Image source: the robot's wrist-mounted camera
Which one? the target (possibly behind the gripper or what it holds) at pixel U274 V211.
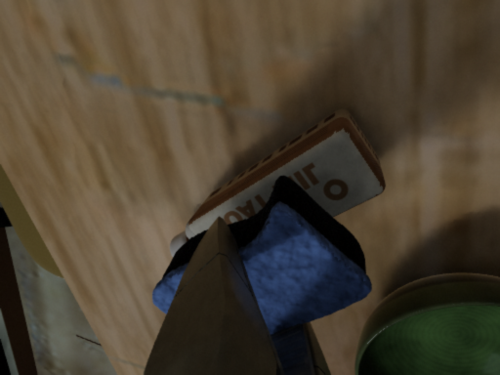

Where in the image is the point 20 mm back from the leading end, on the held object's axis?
(257, 268)
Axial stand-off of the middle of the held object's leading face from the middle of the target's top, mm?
34.3 mm
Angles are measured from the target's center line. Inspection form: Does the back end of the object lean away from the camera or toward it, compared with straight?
The back end leans 2.0° toward the camera.
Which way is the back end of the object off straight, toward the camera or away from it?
Toward the camera, by 2.0°.
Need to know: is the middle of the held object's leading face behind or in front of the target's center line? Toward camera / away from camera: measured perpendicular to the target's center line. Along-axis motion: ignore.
behind
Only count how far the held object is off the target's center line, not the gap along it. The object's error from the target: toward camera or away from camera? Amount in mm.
Away from camera, 10.0 mm.
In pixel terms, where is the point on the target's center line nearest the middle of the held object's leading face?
(264, 237)
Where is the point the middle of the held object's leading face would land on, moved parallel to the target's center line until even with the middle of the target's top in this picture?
(270, 222)
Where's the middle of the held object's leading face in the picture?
(260, 248)
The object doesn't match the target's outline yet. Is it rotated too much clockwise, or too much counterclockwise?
It's rotated too much counterclockwise.
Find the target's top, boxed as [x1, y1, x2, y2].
[187, 131, 383, 269]
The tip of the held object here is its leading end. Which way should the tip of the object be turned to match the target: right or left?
Right
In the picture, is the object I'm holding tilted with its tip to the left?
Yes
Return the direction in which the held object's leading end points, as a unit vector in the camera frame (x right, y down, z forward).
[0.14, -0.44, 0.89]
